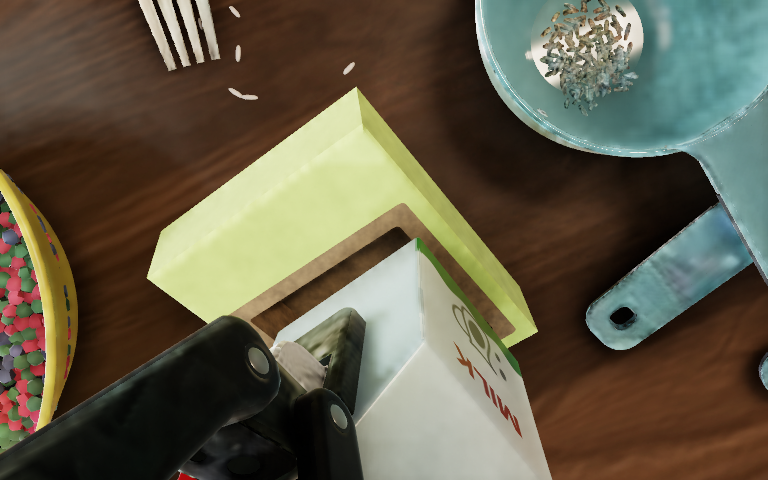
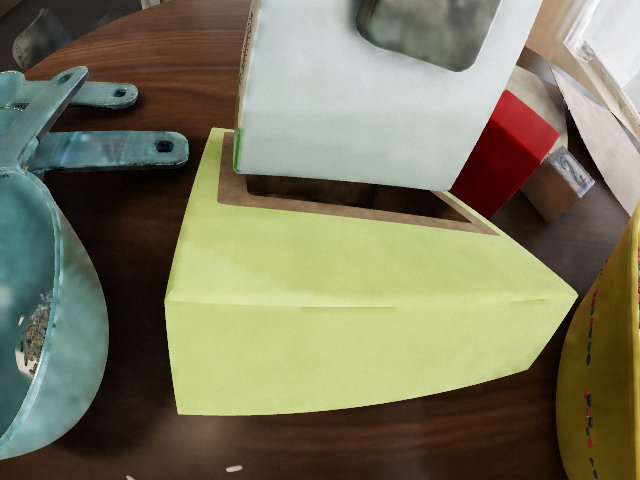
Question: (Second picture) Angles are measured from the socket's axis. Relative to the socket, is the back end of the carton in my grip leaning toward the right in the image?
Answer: Yes
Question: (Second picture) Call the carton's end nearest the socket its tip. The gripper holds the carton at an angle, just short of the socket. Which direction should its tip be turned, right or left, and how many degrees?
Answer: Right, 2 degrees
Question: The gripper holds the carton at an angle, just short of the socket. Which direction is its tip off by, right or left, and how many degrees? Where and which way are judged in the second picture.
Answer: Left, 2 degrees
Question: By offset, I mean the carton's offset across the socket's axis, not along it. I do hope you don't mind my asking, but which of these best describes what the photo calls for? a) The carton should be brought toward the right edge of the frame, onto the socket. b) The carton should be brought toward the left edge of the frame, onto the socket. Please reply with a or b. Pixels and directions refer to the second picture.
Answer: a
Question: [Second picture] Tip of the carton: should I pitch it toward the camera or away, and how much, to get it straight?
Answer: Toward, 17°
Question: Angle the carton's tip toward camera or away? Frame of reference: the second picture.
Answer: toward
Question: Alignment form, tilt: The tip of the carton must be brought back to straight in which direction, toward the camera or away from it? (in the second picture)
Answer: The tip must be brought back 17° toward the camera.
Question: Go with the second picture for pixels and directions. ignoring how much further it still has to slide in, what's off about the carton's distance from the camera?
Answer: it's too far
